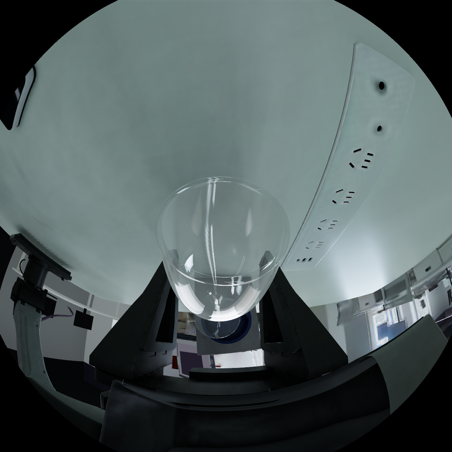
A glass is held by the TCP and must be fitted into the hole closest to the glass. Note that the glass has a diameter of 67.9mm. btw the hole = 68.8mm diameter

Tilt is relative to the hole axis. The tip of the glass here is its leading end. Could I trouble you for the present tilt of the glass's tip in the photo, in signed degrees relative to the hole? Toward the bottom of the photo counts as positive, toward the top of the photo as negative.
+2°

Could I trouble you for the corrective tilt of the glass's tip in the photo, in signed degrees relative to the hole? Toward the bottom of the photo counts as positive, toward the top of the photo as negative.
-2°

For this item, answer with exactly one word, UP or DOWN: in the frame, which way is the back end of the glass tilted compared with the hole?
UP

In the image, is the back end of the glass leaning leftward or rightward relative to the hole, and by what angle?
Leftward, 6°

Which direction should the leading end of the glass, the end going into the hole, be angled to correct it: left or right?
left

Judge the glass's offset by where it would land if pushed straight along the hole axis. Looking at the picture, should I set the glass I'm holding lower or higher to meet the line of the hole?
lower

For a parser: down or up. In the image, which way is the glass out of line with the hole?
up

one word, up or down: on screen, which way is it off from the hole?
up

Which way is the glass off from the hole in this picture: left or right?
left

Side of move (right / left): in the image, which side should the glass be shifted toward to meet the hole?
Right

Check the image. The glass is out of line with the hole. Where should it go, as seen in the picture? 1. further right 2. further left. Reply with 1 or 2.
1
